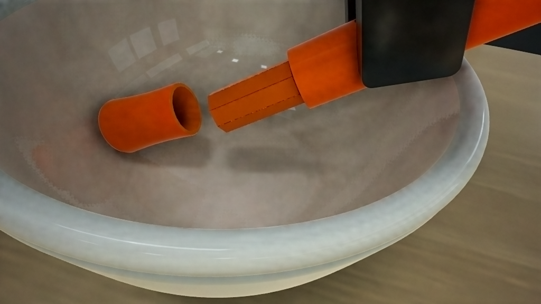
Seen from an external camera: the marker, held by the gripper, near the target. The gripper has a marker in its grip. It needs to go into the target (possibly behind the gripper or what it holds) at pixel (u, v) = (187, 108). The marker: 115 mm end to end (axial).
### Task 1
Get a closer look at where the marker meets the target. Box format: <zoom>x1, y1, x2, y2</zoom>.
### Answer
<zoom>130, 20, 340, 230</zoom>
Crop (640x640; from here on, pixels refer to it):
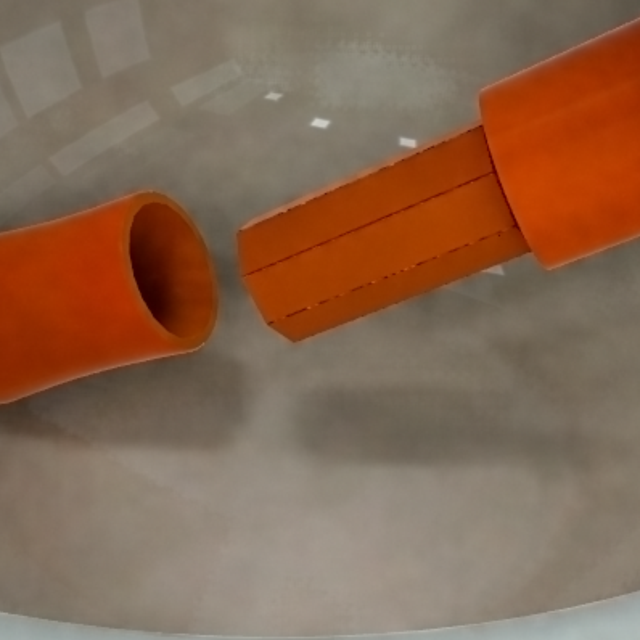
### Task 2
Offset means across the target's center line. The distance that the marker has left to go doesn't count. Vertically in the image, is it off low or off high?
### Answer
Low
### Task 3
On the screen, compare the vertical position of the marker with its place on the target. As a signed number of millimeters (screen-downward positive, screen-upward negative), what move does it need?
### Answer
-3.7 mm
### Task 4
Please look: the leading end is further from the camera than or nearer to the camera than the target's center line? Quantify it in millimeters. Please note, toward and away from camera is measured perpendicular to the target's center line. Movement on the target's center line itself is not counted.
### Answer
1.1 mm nearer
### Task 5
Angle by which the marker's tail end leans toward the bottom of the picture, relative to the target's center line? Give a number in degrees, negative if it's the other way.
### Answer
-7.1
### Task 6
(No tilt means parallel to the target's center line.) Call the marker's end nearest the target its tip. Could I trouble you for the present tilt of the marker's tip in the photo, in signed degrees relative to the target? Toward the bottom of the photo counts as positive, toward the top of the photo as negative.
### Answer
+7.1°
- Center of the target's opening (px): x=173, y=270
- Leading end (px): x=273, y=280
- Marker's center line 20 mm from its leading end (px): x=449, y=208
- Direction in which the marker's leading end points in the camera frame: [-0.90, 0.31, 0.31]
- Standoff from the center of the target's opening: 11.6 mm
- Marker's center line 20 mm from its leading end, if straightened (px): x=455, y=233
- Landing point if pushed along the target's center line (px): x=178, y=305
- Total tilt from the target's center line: 7.3 degrees
